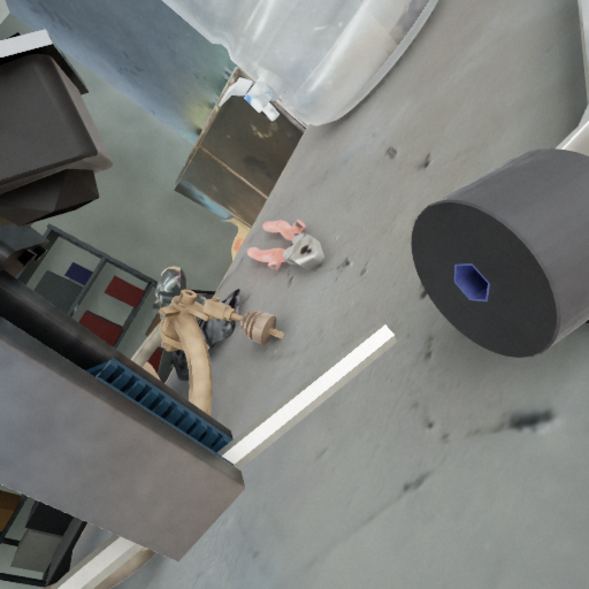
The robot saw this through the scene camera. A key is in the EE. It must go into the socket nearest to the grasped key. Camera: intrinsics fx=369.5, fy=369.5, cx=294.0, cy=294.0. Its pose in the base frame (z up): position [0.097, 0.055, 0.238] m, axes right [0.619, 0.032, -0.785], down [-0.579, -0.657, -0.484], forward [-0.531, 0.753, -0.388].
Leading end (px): [388, 332]
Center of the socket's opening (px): [470, 282]
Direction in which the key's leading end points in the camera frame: [0.78, -0.61, 0.12]
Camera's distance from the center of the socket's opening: 11.6 cm
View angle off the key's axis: 76°
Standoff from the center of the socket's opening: 26.5 mm
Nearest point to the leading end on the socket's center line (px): [395, 330]
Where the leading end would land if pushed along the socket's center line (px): [459, 286]
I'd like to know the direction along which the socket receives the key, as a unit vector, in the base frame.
[0.71, 0.50, -0.51]
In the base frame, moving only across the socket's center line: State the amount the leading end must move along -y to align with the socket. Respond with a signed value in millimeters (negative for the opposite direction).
3.4
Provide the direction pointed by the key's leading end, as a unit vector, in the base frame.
[0.78, 0.51, -0.37]
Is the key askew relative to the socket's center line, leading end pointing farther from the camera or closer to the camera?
Closer
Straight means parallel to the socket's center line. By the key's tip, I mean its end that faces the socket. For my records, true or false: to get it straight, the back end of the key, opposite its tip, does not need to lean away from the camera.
True
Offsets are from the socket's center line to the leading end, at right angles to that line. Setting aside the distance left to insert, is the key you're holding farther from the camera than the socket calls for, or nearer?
Farther
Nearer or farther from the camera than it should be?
farther
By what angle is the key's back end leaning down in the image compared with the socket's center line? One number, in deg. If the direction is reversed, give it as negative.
7
